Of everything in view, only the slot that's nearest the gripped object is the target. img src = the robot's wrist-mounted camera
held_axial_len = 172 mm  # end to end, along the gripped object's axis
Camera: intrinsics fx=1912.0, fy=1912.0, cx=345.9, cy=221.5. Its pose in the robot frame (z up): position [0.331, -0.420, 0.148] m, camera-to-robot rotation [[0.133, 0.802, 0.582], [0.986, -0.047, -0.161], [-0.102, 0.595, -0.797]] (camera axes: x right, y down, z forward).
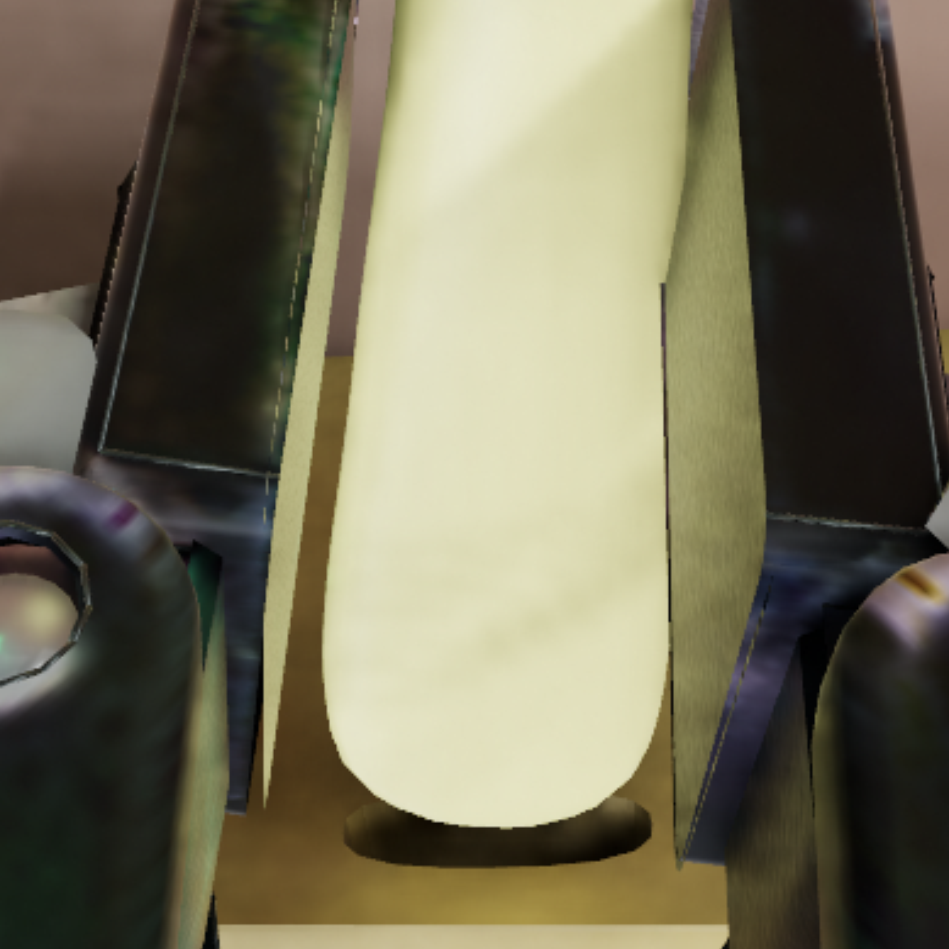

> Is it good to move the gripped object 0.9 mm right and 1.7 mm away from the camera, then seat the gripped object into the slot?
No. Swing the gripped object's rear end 7° left and 9° away from the camera, pivoting on its leading end. Then make that move, and guide it straight in.

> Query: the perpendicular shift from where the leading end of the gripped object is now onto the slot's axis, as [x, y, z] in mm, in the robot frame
[0.0, 0.6, -1.8]

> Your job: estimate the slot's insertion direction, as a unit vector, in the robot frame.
[1.00, 0.00, 0.00]

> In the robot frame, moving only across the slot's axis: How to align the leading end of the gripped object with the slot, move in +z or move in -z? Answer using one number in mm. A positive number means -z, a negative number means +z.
1.8
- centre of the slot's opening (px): (495, 827)
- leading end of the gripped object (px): (481, 811)
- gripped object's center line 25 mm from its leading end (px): (499, 620)
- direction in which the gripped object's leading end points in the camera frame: [0.00, 0.72, 0.70]
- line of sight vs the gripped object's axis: 29°
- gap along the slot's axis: 4.5 mm
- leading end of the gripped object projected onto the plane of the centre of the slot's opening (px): (486, 848)
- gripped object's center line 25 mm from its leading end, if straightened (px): (447, 579)
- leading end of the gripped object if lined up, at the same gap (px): (490, 791)
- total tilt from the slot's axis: 11°
